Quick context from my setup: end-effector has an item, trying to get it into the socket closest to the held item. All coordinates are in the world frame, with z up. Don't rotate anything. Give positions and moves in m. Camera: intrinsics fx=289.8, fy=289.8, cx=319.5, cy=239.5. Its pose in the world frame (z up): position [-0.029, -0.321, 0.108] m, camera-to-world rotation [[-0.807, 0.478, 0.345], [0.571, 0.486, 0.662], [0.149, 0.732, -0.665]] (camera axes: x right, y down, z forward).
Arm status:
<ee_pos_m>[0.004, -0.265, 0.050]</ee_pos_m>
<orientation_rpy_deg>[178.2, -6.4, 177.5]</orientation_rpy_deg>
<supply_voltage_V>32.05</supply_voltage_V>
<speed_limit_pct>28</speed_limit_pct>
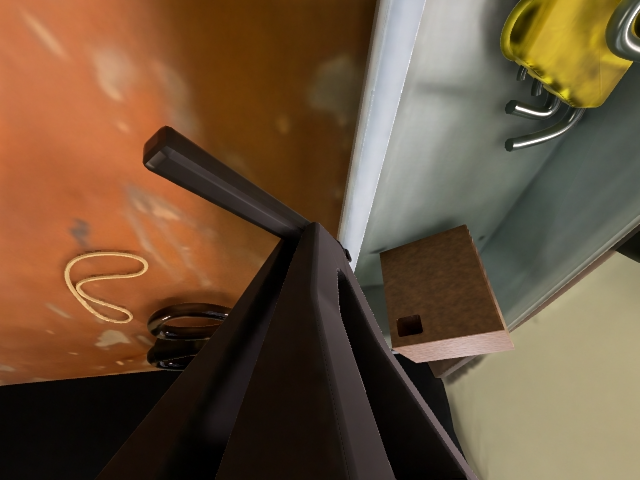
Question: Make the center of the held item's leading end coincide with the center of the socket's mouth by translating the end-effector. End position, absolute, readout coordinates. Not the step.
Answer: [0.004, -0.199, 0.055]
